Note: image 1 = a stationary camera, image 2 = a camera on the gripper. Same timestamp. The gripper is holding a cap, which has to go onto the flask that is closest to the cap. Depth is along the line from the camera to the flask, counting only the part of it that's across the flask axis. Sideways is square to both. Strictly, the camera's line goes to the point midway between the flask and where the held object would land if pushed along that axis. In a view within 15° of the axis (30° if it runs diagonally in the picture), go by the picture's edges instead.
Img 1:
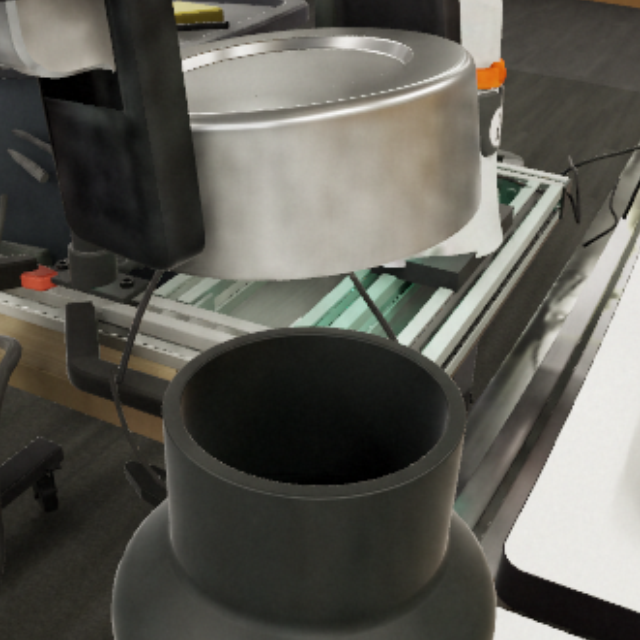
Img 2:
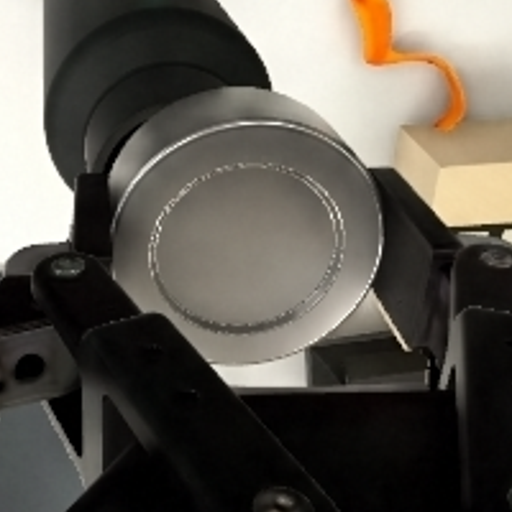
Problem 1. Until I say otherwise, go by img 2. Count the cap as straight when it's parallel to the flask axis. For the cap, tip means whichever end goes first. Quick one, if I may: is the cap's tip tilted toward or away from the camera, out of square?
Away

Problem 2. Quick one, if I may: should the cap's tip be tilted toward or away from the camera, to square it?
Toward

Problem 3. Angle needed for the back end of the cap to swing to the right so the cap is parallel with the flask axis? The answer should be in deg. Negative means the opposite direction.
1

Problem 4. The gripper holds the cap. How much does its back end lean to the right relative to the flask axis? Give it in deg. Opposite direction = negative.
-1

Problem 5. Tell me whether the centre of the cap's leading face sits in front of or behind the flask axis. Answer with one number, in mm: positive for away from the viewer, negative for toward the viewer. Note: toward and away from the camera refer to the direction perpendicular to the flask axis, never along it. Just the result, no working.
-6.6

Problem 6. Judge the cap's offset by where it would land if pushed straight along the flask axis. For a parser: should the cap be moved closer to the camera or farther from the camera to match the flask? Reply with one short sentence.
It should be moved farther from the camera.

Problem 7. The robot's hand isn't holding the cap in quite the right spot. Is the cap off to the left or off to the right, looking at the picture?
It's off to the right.
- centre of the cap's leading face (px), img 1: x=296, y=202
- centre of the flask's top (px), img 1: x=314, y=400
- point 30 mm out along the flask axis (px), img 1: x=317, y=222
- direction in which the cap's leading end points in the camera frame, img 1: [0.19, 0.85, 0.50]
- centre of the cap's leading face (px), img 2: x=228, y=208
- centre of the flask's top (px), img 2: x=181, y=186
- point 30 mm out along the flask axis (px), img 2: x=201, y=247
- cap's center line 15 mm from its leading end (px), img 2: x=240, y=238
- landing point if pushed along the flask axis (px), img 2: x=205, y=153
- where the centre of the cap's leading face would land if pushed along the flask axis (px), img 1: x=296, y=364
